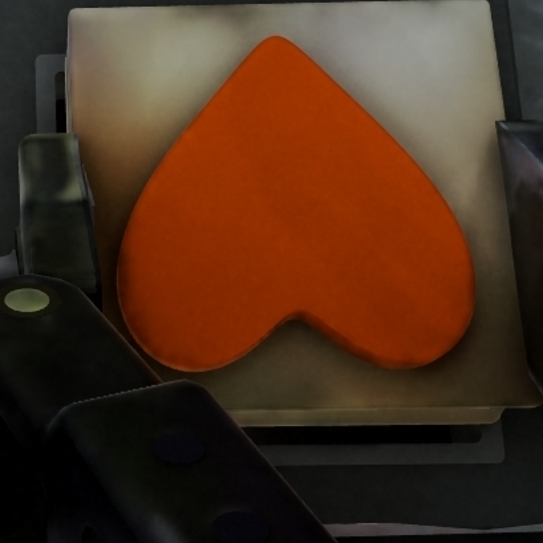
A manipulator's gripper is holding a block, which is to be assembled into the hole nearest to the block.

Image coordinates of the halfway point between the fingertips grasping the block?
(277, 195)
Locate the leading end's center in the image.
(268, 233)
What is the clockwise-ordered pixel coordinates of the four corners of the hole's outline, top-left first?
(54, 71), (441, 62), (482, 442), (65, 447)
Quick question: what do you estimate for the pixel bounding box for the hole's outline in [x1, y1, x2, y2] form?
[54, 62, 482, 447]
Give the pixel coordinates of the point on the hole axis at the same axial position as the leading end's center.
(267, 239)
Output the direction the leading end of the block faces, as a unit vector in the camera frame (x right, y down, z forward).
[0.04, 0.32, 0.94]
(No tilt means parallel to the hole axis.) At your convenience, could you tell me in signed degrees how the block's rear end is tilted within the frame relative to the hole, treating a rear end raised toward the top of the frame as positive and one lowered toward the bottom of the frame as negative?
+3°
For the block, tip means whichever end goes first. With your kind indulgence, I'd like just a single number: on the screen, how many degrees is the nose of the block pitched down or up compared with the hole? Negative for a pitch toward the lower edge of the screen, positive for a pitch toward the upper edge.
-3°
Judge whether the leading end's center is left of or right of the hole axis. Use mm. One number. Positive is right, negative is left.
0.1
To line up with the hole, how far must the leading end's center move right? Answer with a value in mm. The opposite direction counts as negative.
-0.1
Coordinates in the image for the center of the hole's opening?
(259, 249)
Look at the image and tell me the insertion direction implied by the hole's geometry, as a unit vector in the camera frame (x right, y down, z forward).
[0.05, 0.27, 0.96]
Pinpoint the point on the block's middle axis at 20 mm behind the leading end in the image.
(297, 190)
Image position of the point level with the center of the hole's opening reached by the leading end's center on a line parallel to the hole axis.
(260, 244)
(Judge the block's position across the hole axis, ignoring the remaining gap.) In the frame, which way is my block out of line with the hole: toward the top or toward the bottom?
top
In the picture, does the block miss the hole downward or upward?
It misses upward in the picture.
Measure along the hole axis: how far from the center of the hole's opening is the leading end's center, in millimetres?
Unclear from nearly end-on: probably 0 to 16 mm. A side view would settle it.
